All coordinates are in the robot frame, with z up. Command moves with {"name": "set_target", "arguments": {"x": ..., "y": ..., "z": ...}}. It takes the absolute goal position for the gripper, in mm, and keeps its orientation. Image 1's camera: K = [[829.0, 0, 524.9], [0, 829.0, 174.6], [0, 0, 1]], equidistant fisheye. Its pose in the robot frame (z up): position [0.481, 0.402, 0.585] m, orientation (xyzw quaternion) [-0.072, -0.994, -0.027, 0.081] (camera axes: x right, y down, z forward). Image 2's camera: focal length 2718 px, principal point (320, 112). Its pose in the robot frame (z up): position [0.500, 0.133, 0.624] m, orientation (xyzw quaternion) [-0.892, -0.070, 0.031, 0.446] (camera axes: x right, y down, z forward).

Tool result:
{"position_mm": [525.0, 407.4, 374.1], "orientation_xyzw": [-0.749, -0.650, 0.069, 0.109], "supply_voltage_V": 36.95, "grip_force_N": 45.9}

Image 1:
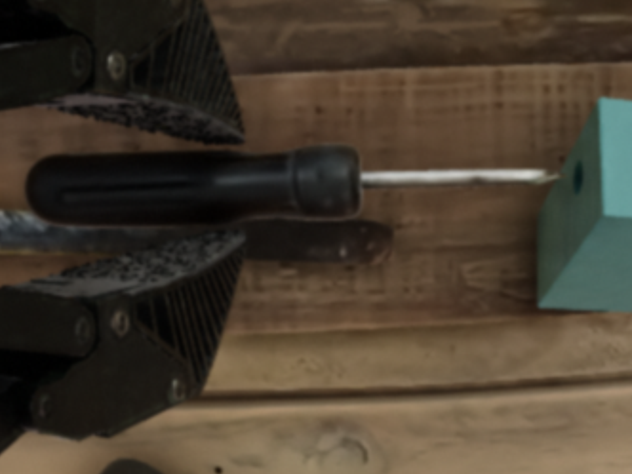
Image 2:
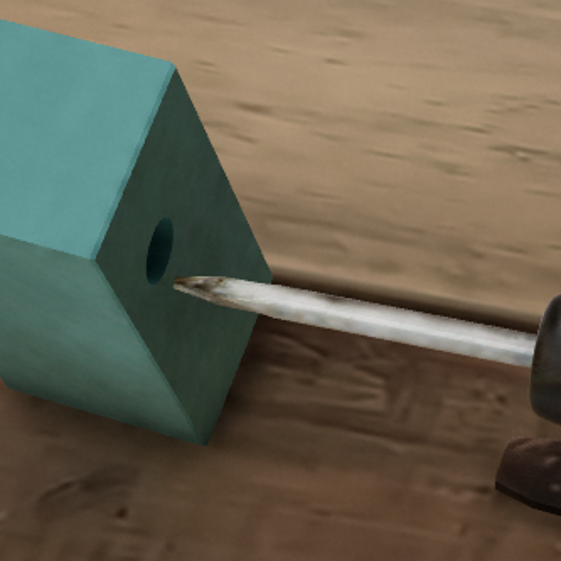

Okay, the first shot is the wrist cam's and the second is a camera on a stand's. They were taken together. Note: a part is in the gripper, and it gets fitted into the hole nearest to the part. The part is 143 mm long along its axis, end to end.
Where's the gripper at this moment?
[525.0, 407.4, 374.1]
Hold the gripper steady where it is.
{"name": "set_target", "arguments": {"x": 525.0, "y": 407.4, "z": 374.1}}
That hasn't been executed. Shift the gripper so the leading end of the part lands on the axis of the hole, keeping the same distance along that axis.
{"name": "set_target", "arguments": {"x": 525.0, "y": 407.4, "z": 379.1}}
